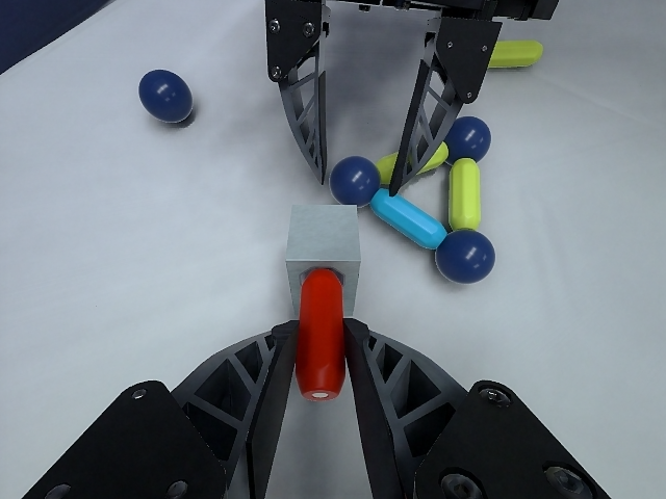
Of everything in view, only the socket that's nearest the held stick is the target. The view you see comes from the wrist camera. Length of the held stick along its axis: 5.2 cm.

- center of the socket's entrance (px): (322, 280)
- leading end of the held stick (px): (322, 277)
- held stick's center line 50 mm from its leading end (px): (320, 389)
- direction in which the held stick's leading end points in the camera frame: [-0.01, -0.73, 0.68]
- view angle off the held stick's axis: 52°
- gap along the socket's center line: 1.9 mm
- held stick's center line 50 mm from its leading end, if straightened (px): (319, 391)
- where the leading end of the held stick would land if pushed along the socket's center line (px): (322, 273)

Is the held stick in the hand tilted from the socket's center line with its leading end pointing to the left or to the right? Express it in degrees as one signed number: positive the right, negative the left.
0

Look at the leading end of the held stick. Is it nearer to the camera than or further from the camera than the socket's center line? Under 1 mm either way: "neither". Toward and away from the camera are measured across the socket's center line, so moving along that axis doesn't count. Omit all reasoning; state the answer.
nearer

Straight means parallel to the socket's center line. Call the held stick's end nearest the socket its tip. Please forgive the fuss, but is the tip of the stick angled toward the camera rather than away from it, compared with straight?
No

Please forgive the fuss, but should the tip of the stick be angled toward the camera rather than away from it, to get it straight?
Yes
